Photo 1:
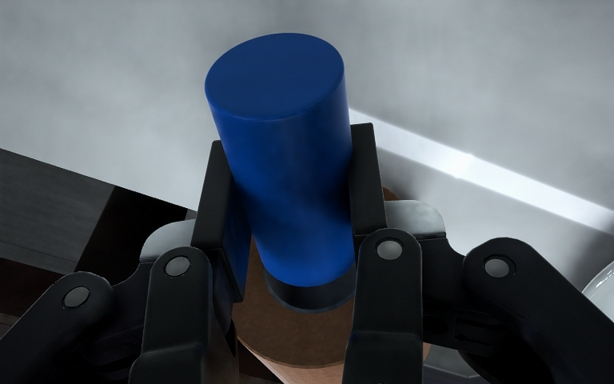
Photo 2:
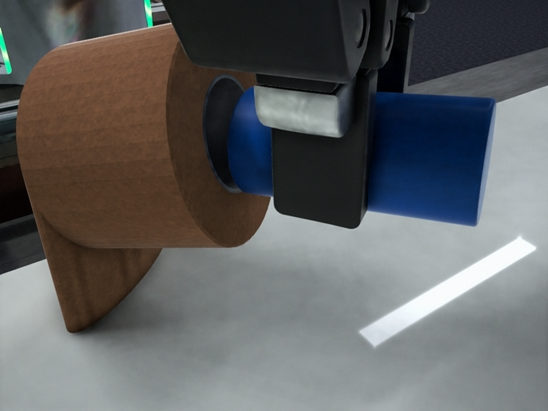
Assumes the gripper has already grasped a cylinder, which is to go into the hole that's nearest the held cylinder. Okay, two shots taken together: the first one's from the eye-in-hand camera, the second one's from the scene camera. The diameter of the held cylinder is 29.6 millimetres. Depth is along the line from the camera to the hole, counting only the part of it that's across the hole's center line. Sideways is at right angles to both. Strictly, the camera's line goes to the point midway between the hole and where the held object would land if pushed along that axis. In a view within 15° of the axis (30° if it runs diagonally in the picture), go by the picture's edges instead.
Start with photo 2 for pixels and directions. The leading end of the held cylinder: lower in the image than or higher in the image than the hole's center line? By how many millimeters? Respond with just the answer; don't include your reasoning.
2.2 mm lower
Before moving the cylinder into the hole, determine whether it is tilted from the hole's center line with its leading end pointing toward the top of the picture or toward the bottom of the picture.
Up
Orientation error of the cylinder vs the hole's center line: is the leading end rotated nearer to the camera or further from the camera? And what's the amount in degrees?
3 degrees further
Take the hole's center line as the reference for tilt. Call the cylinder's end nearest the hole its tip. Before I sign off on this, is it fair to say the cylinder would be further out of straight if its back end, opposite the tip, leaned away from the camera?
No
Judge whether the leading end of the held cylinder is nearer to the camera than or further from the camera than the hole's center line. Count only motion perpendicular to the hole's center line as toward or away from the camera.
Further
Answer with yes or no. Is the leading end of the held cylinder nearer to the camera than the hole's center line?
No
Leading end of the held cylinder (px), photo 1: [310, 243]
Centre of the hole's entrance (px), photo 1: [315, 259]
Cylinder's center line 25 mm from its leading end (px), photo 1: [297, 185]
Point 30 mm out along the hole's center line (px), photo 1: [287, 206]
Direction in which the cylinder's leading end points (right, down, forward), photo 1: [0.13, 0.66, 0.74]
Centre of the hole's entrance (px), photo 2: [233, 134]
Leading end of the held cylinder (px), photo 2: [253, 140]
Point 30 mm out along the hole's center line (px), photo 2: [337, 123]
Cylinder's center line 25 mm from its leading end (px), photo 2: [339, 148]
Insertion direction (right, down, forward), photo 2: [-0.92, 0.04, 0.38]
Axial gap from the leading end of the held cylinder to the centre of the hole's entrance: 5.4 mm
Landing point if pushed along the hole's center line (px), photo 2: [235, 141]
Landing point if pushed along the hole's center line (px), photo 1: [314, 252]
